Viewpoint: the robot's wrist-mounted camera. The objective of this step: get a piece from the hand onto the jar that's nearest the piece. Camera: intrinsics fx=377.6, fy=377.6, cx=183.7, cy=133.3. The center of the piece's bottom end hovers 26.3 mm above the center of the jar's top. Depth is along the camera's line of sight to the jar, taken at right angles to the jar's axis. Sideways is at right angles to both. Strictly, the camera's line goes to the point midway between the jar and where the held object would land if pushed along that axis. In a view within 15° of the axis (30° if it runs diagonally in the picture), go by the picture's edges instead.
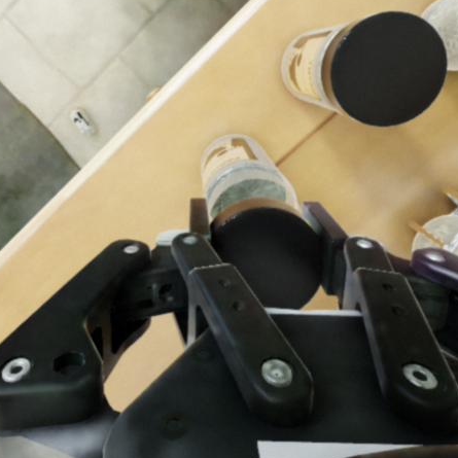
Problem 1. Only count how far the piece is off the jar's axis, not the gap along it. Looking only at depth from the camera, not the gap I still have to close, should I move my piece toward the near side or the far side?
Toward the near side.
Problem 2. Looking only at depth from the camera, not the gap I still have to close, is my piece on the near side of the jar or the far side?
It's on the far side.
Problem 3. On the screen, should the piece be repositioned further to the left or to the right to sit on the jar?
It should be repositioned further to the right.
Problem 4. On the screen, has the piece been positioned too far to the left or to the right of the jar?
It has been positioned too far to the left.
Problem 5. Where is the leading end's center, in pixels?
(258, 250)
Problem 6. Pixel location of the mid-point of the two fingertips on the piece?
(252, 218)
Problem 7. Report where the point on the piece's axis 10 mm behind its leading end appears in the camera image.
(263, 263)
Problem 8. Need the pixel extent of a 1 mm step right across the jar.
2.2
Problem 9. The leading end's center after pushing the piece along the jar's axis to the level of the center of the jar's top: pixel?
(249, 222)
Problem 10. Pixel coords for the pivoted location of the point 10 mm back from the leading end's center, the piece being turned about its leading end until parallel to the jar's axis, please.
(263, 264)
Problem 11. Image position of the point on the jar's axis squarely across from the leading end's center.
(260, 236)
